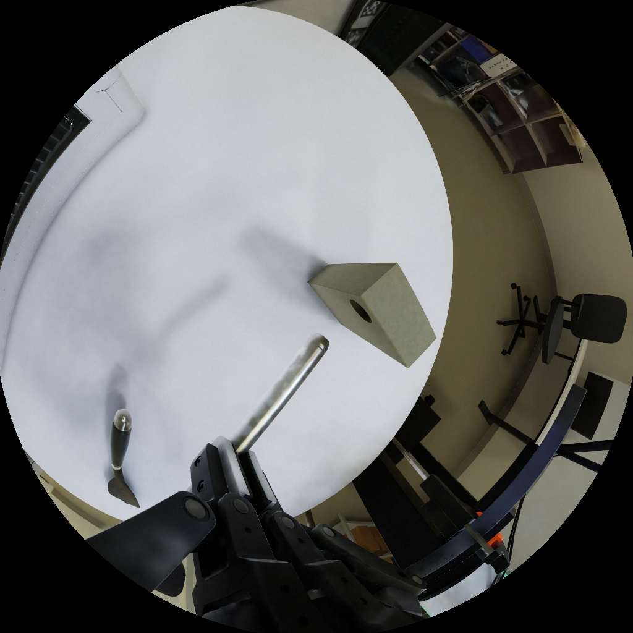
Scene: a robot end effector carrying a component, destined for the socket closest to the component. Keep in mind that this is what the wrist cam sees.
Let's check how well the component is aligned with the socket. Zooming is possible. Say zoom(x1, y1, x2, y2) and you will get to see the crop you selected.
zoom(260, 240, 420, 400)
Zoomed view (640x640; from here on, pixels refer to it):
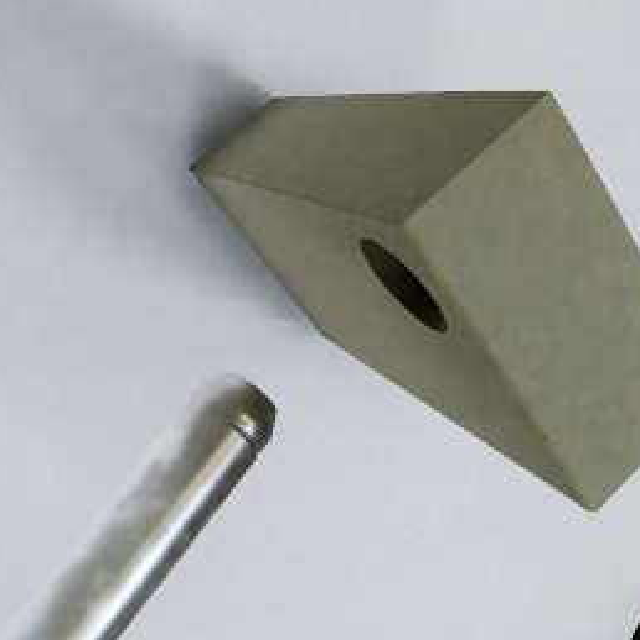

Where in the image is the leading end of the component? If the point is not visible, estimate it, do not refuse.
(254, 386)

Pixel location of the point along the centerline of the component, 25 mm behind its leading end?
(129, 553)

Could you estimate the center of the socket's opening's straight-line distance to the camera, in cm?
11.0 cm

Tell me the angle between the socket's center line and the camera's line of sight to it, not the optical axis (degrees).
77 degrees

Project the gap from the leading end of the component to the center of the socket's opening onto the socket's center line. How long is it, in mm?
21.7 mm

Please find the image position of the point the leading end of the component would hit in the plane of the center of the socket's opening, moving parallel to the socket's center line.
(386, 269)

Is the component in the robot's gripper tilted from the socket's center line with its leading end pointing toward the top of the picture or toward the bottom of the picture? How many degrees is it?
up, 12 degrees

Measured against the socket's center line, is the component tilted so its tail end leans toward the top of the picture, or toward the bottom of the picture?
down

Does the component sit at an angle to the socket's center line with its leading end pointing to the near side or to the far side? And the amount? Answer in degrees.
far side, 16 degrees
